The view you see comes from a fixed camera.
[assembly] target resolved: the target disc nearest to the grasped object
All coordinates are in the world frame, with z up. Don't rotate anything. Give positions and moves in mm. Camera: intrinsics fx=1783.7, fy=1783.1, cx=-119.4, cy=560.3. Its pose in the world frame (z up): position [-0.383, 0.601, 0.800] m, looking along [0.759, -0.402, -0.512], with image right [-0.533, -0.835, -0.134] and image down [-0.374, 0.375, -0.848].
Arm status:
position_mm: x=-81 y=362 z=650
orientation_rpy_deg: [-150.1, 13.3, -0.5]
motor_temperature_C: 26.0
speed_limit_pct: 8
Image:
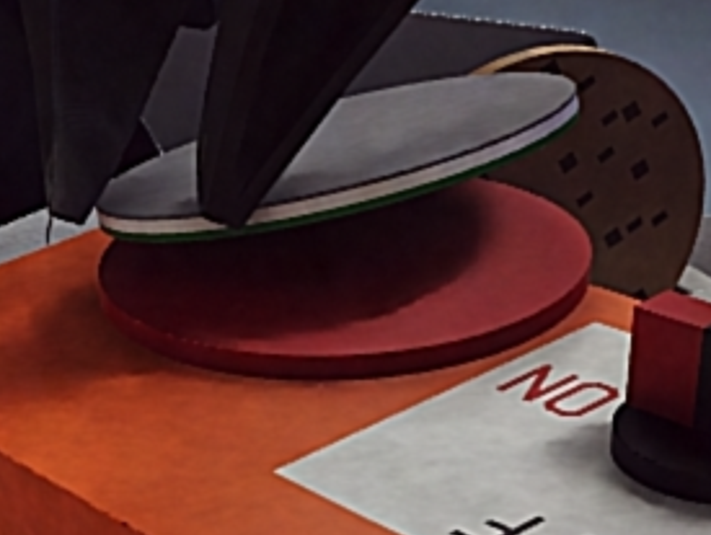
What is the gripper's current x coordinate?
-81

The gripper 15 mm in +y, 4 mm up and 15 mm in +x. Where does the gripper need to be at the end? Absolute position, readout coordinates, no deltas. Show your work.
Now at x=-81 y=362 z=650
Move by x=15 y=15 z=4
x: -81 + 15 = -66
y: 362 + 15 = 377
z: 650 + 4 = 654
Final answer: x=-66 y=377 z=654
